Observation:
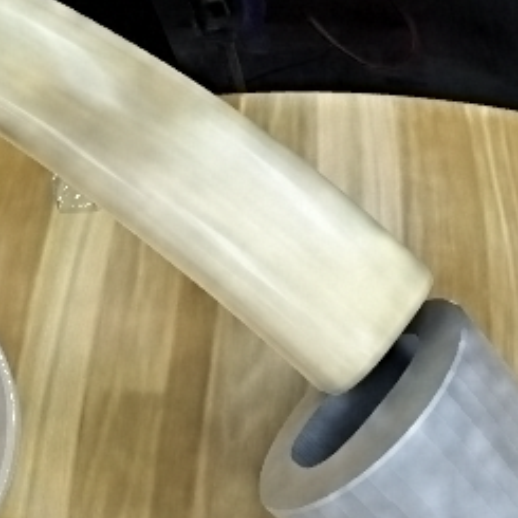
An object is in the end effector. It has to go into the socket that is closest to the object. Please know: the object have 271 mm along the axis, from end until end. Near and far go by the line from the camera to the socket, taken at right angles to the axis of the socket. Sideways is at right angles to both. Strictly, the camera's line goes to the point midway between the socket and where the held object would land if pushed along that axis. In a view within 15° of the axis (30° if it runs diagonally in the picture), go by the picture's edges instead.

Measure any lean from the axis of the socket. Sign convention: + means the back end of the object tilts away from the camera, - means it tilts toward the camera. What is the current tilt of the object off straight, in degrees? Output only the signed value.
+2.8

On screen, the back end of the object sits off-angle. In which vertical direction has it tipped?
Down

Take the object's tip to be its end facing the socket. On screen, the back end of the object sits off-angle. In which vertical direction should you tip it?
Up

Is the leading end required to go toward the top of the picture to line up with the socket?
no

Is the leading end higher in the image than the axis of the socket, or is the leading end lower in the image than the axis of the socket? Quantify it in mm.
higher, 10.4 mm

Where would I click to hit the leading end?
[381, 336]

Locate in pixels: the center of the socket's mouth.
[352, 397]

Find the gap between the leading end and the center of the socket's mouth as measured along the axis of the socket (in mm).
2.2 mm

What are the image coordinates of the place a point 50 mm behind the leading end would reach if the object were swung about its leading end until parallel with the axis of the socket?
[153, 133]

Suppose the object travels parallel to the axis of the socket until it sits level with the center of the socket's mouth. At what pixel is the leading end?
[389, 345]
